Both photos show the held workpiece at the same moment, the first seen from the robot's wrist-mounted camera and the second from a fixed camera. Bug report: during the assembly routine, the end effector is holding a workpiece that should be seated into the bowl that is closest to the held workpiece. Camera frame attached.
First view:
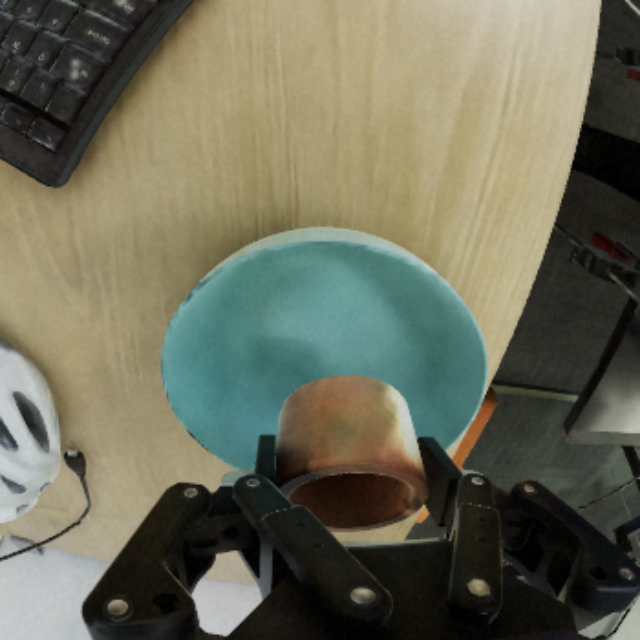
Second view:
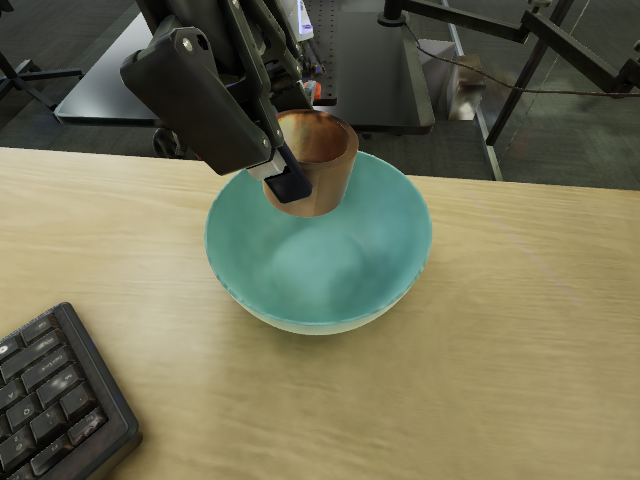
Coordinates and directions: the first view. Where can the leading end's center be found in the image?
[343, 416]
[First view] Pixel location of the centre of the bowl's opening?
[324, 398]
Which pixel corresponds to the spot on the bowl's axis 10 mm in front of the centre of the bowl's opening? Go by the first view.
[324, 413]
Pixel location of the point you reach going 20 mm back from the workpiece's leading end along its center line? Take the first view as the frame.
[346, 453]
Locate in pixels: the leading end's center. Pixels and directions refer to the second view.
[304, 188]
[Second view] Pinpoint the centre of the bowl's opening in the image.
[319, 218]
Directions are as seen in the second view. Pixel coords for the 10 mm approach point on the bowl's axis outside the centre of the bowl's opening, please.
[319, 209]
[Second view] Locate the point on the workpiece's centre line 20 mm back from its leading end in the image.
[306, 167]
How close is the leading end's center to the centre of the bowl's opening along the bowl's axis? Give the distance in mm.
22.1 mm
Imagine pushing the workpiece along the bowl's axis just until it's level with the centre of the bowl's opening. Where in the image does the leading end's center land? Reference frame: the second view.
[305, 209]
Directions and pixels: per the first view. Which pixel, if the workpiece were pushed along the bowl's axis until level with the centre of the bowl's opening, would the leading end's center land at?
[342, 383]
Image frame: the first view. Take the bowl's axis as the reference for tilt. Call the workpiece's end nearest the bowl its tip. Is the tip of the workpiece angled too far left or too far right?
Too far left
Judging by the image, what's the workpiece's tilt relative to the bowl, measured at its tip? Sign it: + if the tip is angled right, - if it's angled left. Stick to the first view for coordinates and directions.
-2.0°
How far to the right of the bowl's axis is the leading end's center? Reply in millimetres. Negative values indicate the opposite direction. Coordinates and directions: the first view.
+9.2
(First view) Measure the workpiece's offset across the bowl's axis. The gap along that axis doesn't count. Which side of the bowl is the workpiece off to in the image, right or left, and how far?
Right, 9.2 mm
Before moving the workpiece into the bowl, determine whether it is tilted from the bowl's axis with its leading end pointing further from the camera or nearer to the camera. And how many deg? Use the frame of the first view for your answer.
5.8° nearer
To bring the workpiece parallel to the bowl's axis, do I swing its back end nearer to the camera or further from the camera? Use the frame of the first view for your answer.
Nearer
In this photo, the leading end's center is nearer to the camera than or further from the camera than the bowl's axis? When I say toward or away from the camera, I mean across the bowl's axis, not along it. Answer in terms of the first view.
Nearer
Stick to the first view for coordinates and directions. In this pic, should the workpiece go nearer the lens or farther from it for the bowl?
Farther
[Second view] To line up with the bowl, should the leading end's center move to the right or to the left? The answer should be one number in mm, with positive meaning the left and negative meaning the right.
-10.5
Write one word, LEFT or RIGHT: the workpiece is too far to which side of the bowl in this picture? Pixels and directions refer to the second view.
LEFT
